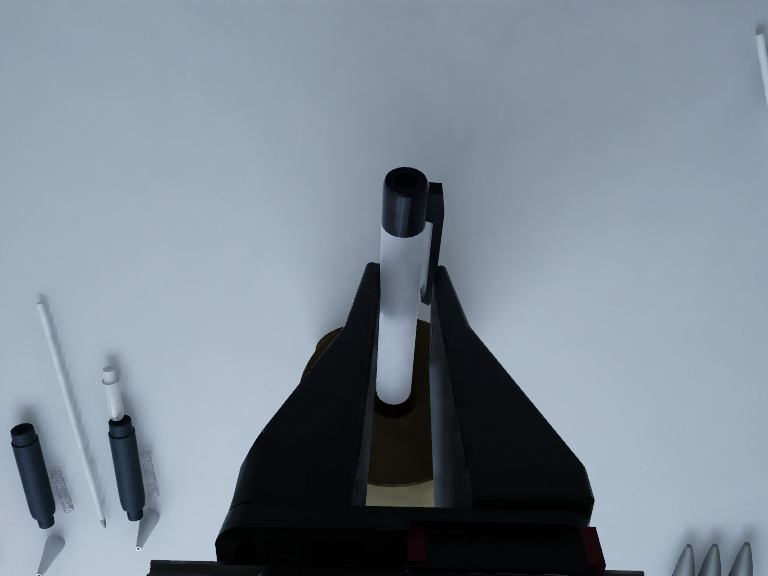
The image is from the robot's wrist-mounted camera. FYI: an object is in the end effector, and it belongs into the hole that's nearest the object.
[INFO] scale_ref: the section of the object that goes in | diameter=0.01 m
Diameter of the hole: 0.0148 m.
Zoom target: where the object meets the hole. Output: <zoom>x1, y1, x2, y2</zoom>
<zoom>340, 290, 480, 430</zoom>
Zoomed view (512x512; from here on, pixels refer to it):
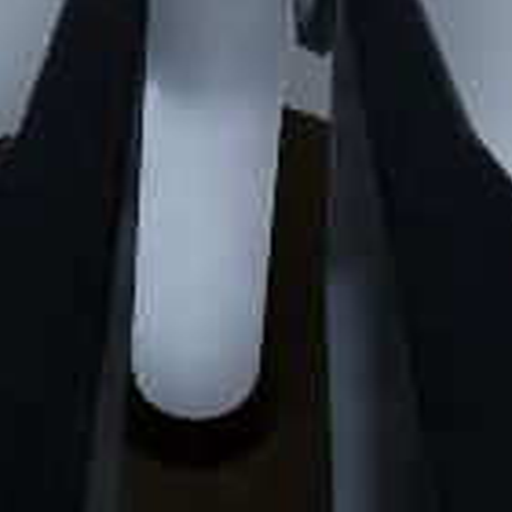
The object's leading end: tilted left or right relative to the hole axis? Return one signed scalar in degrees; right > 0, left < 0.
-1
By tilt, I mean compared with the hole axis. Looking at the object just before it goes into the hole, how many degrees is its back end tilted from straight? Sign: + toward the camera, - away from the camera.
-8°
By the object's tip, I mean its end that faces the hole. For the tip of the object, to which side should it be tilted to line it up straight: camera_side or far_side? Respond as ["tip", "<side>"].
["tip", "far_side"]
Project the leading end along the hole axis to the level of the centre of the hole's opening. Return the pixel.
(194, 385)
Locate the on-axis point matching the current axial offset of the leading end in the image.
(194, 365)
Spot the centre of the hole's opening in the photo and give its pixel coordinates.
(193, 383)
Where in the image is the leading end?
(195, 367)
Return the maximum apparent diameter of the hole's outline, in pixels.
186 px
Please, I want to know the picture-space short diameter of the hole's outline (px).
165 px
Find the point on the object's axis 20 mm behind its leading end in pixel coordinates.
(205, 211)
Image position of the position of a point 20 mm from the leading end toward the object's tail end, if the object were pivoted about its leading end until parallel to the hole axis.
(200, 241)
